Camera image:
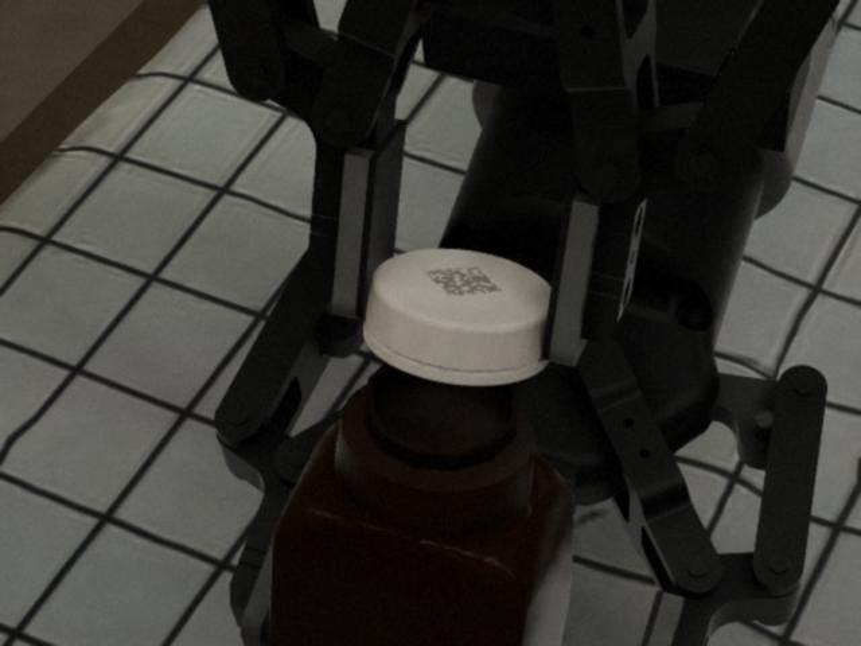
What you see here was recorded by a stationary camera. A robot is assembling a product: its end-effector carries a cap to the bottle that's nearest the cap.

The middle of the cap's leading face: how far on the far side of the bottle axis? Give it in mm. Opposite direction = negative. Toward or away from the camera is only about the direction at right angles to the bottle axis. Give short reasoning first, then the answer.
Leading end at [456, 342], bottle at [442, 399]
Gap along the axis ≈ 18.3 mm
Pushed straight on, it lands at [452, 406]
Its miss has a component of 6.2 px toward the camera
Scale that way ≈ 3.33 px/mm
Offset = 6.2 / 3.33 = 1.9 mm
Answer: -1.9
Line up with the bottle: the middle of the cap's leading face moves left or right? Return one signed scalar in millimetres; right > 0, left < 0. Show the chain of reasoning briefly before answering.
Leading end at [456, 342], bottle at [442, 399]
Gap along the axis ≈ 18.3 mm
Pushed straight on, it lands at [452, 406]
Its miss has a component of 10.6 px right
Scale that way ≈ 4.76 px/mm
Offset = 10.6 / 4.76 = 2.2 mm
Answer: -2.2
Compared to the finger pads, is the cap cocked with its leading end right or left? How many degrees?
0 deg
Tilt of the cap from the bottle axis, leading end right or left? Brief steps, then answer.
Leading end at [456, 342]
10 mm back along its center line: [463, 298]
If it were straight, that would be at [459, 306]
The difference has a component of 3.1 px right
At about 4.94 px/mm, that's 3.1 / 4.94 = 0.6 mm
Its top leans asin(0.6 / 10) = 3° that way, so its leading end points left
Answer: Left
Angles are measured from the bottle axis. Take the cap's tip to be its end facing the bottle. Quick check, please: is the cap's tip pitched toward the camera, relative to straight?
Yes
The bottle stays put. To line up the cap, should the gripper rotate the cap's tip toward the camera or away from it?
Rotate the tip 17° away from the camera.
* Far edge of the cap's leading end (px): [457, 302]
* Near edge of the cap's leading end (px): [456, 385]
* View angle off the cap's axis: 64 deg
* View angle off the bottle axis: 46 deg
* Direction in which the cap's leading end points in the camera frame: [-0.12, 0.90, 0.43]
